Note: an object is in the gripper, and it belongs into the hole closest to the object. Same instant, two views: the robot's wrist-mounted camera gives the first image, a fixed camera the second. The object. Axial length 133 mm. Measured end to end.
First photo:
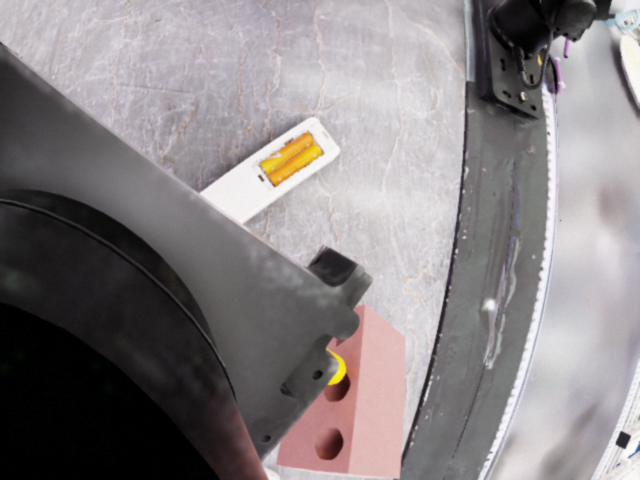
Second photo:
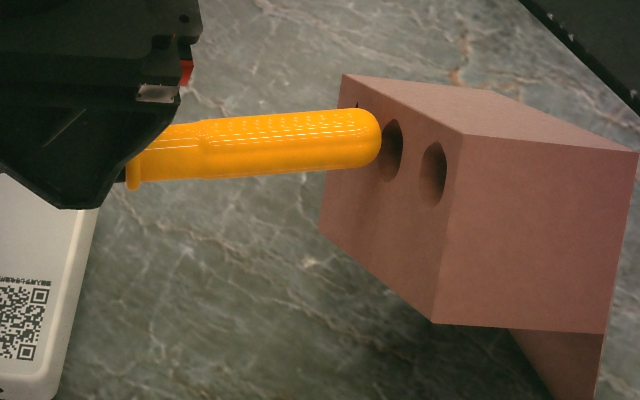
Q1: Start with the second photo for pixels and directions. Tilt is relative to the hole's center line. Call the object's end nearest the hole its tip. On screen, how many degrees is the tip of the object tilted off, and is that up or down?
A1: 10°, up

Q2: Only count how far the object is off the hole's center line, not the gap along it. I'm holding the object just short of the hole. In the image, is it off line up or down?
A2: up

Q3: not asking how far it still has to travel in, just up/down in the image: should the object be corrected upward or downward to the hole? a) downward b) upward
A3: a

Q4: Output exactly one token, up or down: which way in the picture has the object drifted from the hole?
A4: up

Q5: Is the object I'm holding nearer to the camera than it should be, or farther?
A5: It's farther than it should be.

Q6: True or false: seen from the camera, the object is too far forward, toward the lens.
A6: False

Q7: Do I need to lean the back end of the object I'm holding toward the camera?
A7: Yes.

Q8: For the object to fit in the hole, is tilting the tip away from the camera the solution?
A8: Yes
